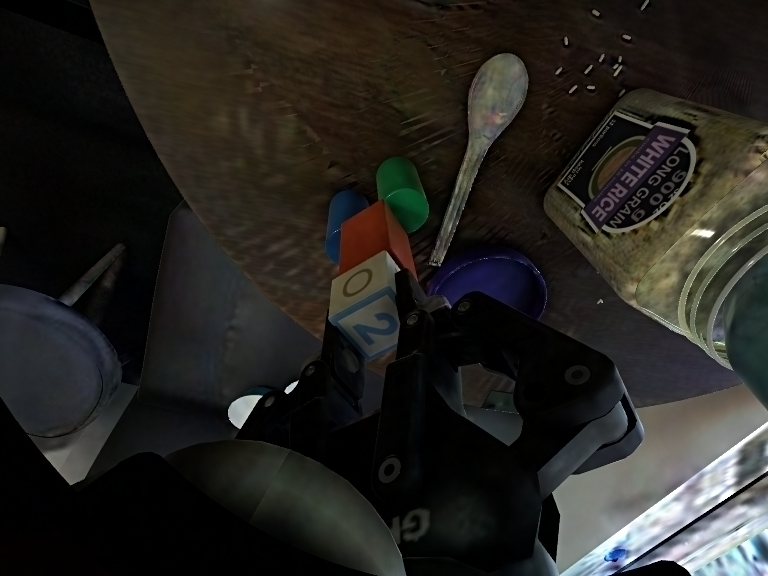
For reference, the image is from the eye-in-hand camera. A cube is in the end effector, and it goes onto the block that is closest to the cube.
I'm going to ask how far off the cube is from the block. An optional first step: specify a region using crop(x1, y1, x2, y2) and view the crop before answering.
crop(290, 220, 440, 370)
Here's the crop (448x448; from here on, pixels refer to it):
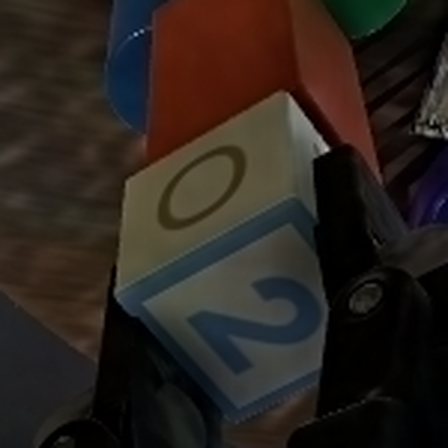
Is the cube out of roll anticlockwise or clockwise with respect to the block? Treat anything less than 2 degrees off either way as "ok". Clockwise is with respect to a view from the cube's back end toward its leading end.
ok
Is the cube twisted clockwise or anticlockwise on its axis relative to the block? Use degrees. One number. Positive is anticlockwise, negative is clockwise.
1
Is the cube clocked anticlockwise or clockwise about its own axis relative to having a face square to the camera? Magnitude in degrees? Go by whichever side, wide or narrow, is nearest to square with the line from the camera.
30 degrees anticlockwise
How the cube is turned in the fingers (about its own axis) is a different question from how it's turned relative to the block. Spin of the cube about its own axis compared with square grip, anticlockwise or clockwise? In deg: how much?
1 degree anticlockwise
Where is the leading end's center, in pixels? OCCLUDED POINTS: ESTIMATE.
x=255, y=199
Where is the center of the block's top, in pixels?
x=268, y=191
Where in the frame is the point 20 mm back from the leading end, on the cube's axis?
x=259, y=275
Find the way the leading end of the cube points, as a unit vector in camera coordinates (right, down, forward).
[-0.05, -0.56, 0.82]
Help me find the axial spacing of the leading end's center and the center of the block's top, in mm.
2.0
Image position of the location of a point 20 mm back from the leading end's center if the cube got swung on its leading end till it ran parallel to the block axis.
x=260, y=274
